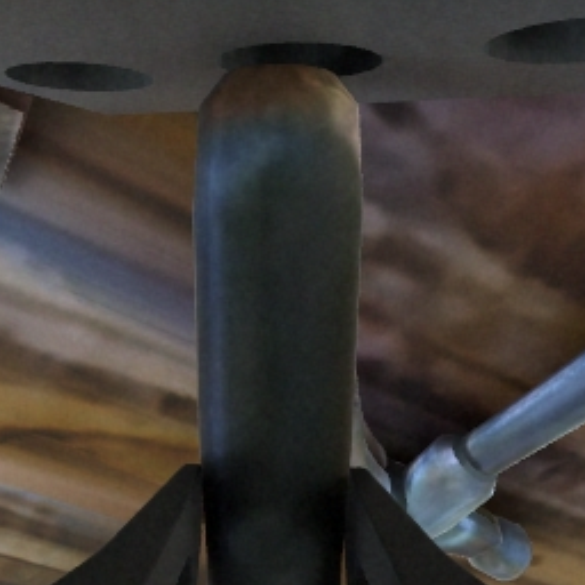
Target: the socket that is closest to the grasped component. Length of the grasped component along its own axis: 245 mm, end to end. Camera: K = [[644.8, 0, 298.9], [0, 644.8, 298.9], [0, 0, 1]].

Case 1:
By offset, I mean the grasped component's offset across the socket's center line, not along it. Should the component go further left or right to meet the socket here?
right

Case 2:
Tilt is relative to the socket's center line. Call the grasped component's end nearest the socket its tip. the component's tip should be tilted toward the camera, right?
yes

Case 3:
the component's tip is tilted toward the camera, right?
no
